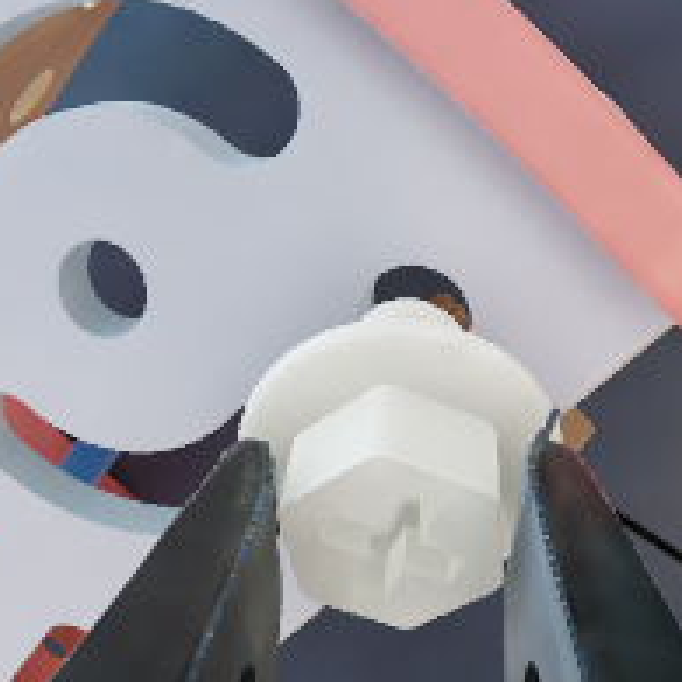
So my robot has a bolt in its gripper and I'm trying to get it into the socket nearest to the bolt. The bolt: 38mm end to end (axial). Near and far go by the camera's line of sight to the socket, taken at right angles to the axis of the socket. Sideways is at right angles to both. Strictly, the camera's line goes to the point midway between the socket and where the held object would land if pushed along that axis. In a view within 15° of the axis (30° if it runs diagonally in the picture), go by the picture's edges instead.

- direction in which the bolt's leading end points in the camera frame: [0.04, -0.67, 0.74]
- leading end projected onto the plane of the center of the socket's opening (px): (415, 324)
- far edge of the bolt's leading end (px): (383, 377)
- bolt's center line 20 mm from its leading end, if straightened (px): (370, 402)
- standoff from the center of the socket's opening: 6 mm
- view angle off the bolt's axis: 30°

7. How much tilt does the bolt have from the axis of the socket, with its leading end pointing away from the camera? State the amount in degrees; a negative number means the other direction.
-5

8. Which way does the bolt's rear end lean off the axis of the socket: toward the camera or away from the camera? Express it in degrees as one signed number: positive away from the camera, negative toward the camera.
+5
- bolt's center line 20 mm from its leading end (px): (398, 432)

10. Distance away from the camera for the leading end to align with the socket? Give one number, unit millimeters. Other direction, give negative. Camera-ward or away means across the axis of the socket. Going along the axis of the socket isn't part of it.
0
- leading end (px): (406, 339)
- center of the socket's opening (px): (414, 321)
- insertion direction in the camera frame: [0.18, -0.52, 0.83]

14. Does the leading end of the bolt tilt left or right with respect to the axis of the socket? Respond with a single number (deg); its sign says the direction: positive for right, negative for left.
-12

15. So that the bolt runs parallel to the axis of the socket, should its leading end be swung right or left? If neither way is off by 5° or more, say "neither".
right
